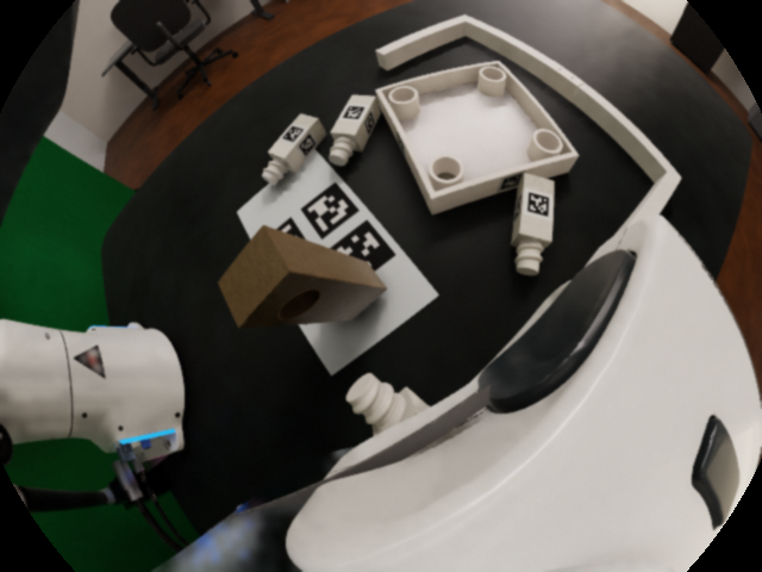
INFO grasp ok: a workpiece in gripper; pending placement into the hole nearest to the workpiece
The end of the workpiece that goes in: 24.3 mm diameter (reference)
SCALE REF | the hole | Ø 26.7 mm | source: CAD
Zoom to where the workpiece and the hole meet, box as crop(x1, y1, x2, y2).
crop(210, 230, 480, 500)
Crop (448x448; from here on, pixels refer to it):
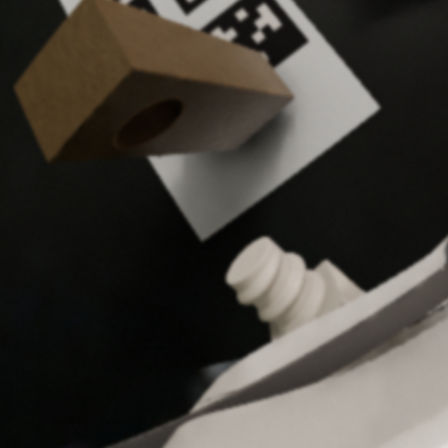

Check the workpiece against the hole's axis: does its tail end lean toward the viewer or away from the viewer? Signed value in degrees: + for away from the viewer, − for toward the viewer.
22

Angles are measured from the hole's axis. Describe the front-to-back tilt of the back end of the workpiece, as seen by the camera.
Leaning away from the camera

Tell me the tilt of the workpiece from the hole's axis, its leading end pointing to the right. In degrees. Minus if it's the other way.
-13

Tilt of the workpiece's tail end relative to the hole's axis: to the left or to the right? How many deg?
Right, 13°

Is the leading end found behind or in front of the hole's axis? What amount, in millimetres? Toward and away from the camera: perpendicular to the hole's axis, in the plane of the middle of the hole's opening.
Behind, 1.2 mm

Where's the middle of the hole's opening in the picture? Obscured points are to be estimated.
(149, 124)

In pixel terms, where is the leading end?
(247, 259)

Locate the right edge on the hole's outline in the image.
(182, 103)

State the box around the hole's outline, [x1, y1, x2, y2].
[115, 99, 182, 147]

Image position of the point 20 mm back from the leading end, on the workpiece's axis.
(290, 296)

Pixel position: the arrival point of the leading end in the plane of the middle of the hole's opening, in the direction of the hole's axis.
(155, 122)

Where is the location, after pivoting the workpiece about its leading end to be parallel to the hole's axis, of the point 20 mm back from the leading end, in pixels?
(284, 310)

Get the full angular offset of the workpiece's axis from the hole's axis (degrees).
26°

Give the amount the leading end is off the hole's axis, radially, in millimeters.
2.4 mm
